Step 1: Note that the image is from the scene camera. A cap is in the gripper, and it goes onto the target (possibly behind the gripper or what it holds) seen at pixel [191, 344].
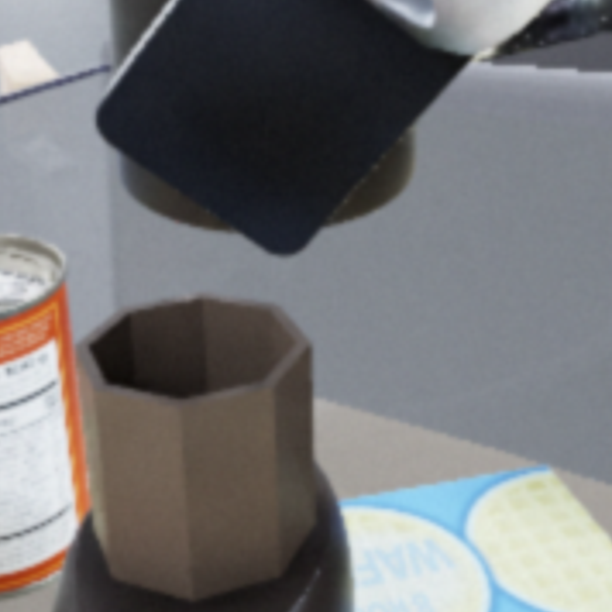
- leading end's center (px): (267,162)
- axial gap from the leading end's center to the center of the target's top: 19.3 mm
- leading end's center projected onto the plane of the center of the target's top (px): (274,329)
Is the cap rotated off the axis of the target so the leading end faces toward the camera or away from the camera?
away
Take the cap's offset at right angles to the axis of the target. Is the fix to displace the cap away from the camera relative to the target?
No
